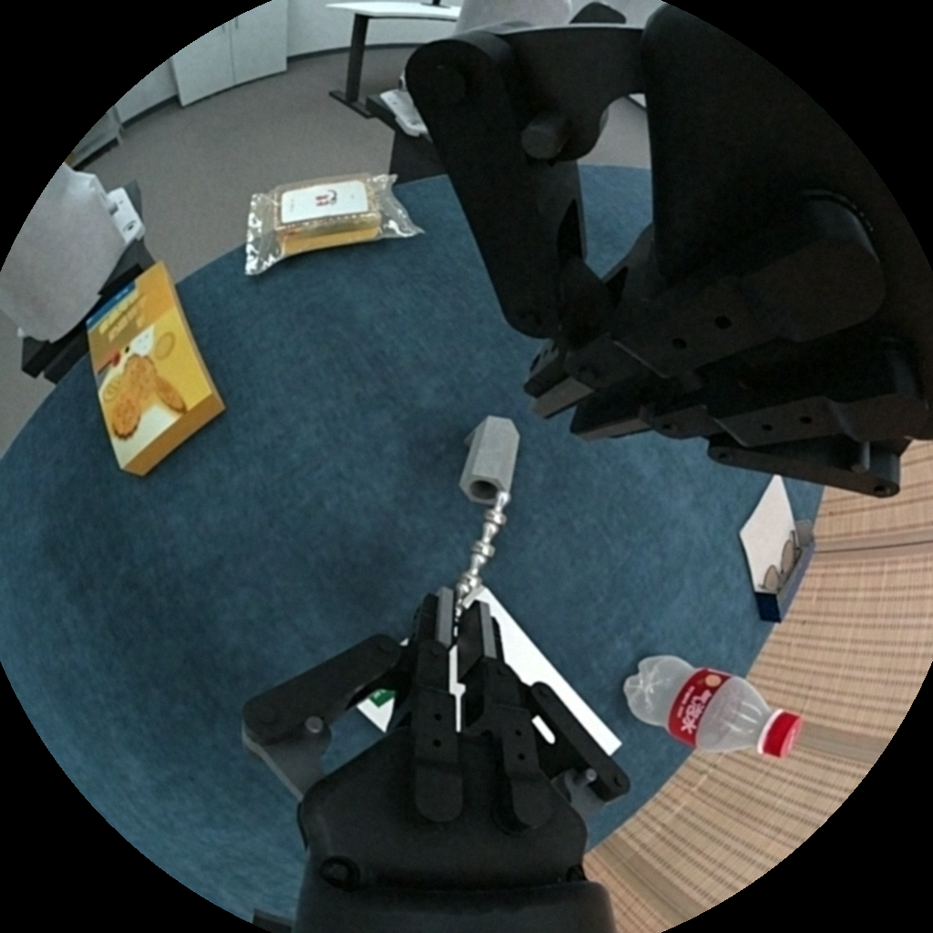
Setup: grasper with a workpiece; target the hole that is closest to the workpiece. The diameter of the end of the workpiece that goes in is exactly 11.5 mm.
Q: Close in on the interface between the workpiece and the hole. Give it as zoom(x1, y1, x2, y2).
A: zoom(420, 450, 560, 590)
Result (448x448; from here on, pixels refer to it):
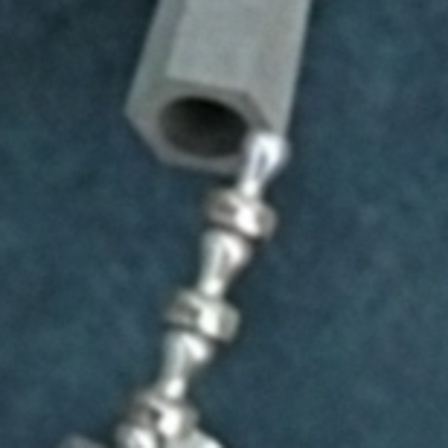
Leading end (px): (270, 134)
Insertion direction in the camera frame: [0.22, -0.72, 0.66]
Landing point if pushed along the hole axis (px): (272, 122)
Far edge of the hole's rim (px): (197, 157)

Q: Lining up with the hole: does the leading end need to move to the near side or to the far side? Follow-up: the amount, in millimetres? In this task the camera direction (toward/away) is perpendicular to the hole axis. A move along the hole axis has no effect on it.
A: 5.2 mm to the far side
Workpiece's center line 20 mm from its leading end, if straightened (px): (248, 241)

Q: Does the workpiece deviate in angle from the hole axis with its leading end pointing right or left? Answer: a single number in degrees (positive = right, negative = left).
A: +9

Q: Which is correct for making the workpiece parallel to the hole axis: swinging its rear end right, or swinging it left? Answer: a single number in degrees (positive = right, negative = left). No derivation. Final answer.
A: +9
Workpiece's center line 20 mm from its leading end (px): (223, 254)

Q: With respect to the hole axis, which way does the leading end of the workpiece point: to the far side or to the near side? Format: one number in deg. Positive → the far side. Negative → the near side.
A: -26

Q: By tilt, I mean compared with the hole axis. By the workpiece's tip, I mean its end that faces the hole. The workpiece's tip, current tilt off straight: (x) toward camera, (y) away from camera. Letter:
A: x
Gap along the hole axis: 2.4 mm
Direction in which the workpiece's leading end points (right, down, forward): [0.38, -0.89, 0.25]
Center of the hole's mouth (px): (203, 128)
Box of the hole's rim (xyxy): [156, 96, 250, 158]
